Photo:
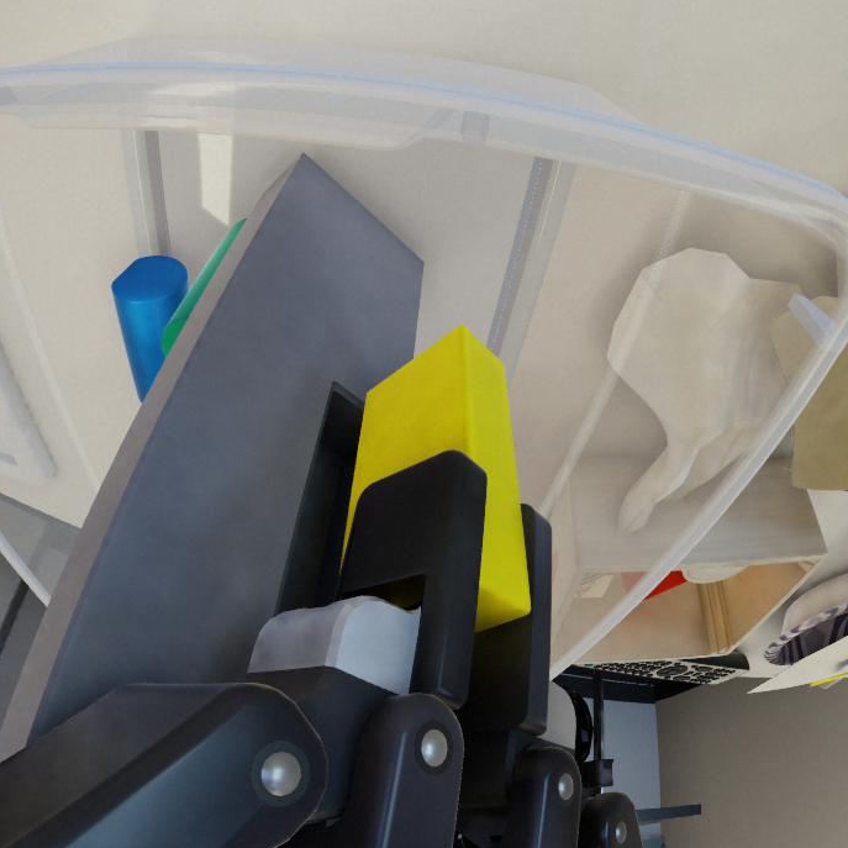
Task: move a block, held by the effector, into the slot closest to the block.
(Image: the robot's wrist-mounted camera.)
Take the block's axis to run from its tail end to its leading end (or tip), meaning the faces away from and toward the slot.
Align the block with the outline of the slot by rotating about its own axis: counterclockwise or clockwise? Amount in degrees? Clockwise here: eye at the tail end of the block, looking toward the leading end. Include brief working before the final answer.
Across its leading end, its midline runs from (348, 493) to (402, 528)
Matched to the slot, that would run from (348, 494) to (402, 527)
So it's rolled about 2° clockwise
So: counterclockwise, 2 deg

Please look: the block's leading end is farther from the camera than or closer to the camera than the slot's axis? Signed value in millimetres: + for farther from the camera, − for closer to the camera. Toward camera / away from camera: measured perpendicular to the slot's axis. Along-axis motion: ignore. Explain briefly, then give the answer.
Leading end at (376, 511), slot at (340, 526)
Gap along the axis ≈ 8.1 mm
Pushed straight in, it lands at (348, 523)
Its miss has a component of 9.1 px farther from the camera
Scale that way ≈ 3.41 px/mm
Offset = 9.1 / 3.41 = 2.7 mm
So: 2.7

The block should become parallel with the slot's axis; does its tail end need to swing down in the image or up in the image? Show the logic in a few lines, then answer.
Leading end at (376, 511)
20 mm back along its center line: (455, 468)
If it were straight, that would be at (455, 475)
The difference has a component of 6.8 px up in the image
At about 5.61 px/mm, that's 6.8 / 5.61 = 1.2 mm
Its tail end leans asin(1.2 / 20) = 3° that way, so its leading end points down in the image
So: down

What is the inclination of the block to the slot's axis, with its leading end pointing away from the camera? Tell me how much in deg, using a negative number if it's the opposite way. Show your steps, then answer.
If it were straight, the block would be seen about 49° from end-on
It's seen about 53° from end-on
Its tail end leans 53 - 49 = 4° farther from the camera, so its leading end points closer to the camera
So: -4
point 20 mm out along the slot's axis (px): (412, 493)
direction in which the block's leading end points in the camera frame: [-0.71, 0.52, 0.47]
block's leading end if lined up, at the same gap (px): (367, 514)
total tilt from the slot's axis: 5 deg
